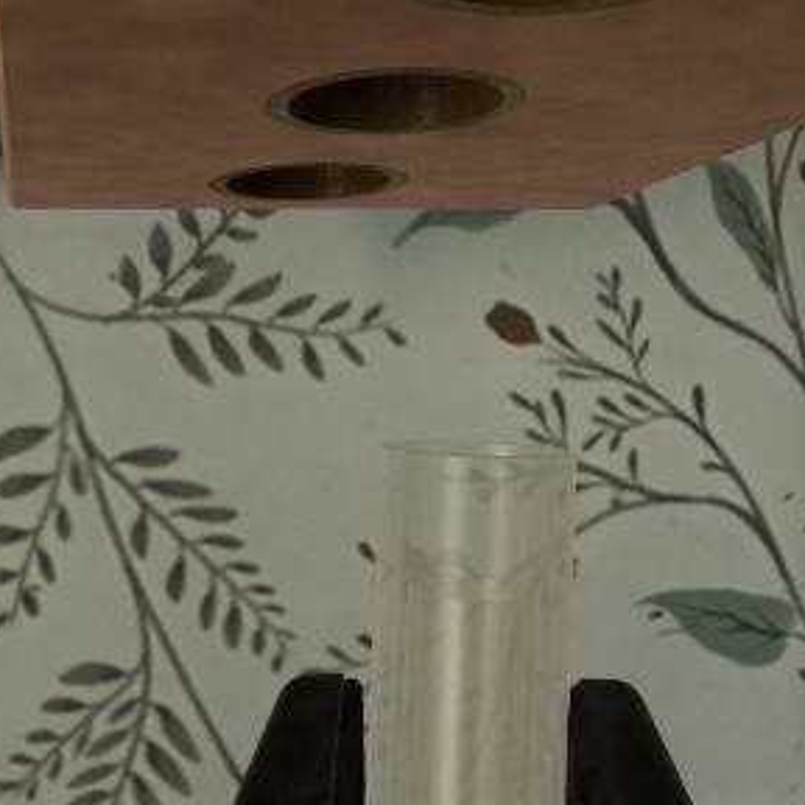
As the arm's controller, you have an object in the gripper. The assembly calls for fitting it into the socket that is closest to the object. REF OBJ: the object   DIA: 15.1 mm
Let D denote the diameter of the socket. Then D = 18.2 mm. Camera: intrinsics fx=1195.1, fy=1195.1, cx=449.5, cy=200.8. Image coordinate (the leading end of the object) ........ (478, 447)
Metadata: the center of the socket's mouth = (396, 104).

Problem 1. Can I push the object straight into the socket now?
No. Tilt the object's tail end 5° right and 3° towards the camera, pivoting on its leading end. Shift the object 0.0051 m left and 0.0027 m away from the camera. Then guide it straight in.
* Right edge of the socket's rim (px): (505, 98)
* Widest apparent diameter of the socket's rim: 218 px
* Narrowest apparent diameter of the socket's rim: 55 px
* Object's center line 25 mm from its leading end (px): (466, 787)
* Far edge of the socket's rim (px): (400, 129)
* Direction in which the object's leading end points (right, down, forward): [0.04, -0.99, 0.13]
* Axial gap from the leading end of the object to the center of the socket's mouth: 0.0284 m
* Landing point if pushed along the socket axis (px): (457, 92)
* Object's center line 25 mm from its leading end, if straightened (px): (499, 792)
